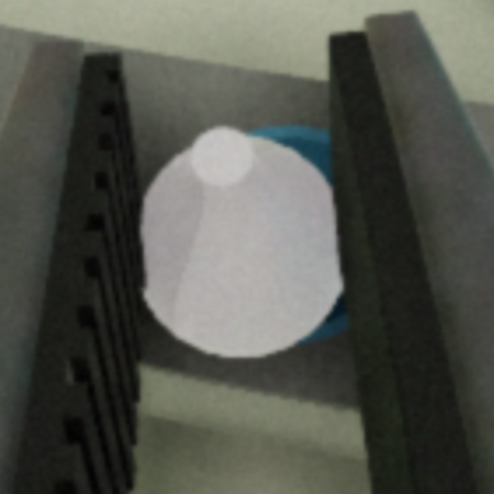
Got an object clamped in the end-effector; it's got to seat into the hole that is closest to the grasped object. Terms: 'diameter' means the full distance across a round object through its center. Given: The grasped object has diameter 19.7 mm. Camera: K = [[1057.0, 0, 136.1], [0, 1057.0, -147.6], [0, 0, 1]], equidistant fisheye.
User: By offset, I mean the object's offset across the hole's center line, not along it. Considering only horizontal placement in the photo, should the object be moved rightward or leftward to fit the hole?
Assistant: It should be moved rightward.
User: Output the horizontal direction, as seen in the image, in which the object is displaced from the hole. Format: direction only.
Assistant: left
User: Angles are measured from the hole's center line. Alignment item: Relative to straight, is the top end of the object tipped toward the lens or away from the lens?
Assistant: The top end is tipped 3.9° toward the lens.
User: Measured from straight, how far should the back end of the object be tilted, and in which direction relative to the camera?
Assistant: 3.9°, away from the camera
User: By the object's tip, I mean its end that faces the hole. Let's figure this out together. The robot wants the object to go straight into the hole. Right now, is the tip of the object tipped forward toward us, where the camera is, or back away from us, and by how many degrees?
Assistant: Back away from us, 3.9 degrees.
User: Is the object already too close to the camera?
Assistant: Yes
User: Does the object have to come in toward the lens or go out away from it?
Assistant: out
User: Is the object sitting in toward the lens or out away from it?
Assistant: in
